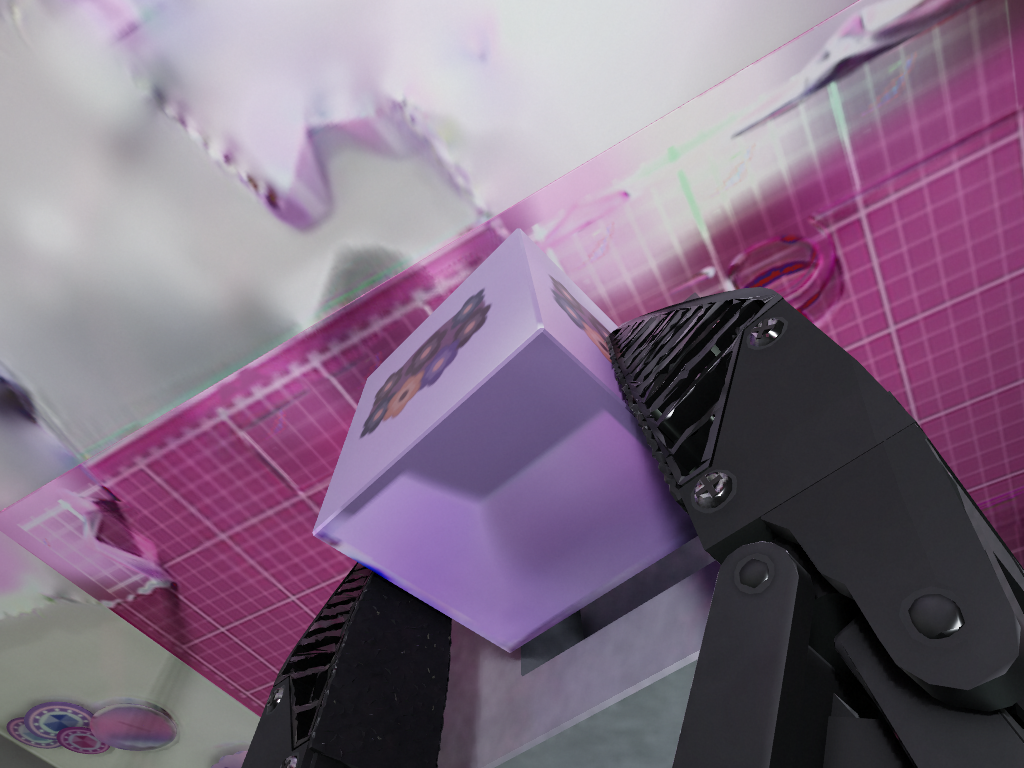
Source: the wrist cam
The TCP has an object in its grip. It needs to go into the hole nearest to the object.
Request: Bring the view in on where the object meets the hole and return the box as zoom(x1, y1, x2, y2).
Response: zoom(350, 168, 950, 768)
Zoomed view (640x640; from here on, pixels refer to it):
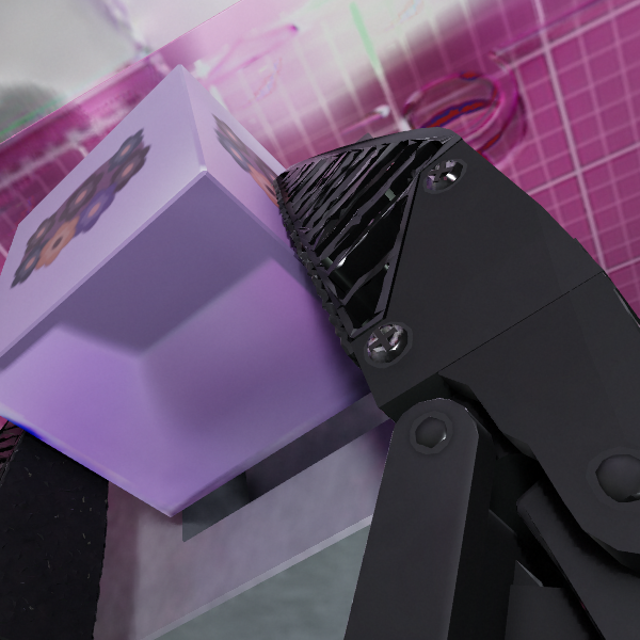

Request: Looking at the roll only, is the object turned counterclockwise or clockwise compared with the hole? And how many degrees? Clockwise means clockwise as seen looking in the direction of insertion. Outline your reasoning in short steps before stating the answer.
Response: Across its leading end, its midline runs from [167, 413] to [362, 272]
Matched to the hole, that would run from [167, 412] to [362, 273]
So it's rolled about 1° counterclockwise
So: 1 deg counterclockwise

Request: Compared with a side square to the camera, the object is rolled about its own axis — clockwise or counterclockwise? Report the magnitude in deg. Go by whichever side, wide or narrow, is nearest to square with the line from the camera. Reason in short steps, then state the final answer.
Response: Across its leading end, its midline runs from [167, 413] to [362, 272]
Square to the camera, that would run from [178, 450] to [334, 248]
So it's rolled about 25° clockwise
So: 25 deg clockwise

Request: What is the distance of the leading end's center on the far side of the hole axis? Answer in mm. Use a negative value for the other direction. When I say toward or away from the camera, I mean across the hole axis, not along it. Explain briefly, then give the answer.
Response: Leading end at [257, 347], hole at [277, 361]
Gap along the axis ≈ 7.1 mm
Pushed straight in, it lands at [275, 362]
Its miss has a component of 0.8 px farther from the camera
Scale that way ≈ 2.28 px/mm
Offset = 0.8 / 2.28 = 0.4 mm
So: 0.4

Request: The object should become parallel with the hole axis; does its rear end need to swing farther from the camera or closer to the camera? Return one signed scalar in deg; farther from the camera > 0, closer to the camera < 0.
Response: 3

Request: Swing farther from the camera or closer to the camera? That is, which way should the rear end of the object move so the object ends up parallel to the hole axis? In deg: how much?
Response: 3 deg farther

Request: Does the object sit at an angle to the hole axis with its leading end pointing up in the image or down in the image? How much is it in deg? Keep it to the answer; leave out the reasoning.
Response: 1 deg up

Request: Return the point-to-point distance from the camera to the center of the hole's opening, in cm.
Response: 15.9 cm

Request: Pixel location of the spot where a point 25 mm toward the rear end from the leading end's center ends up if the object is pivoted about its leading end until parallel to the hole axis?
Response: [191, 292]

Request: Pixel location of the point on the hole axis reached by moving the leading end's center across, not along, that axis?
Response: [260, 346]
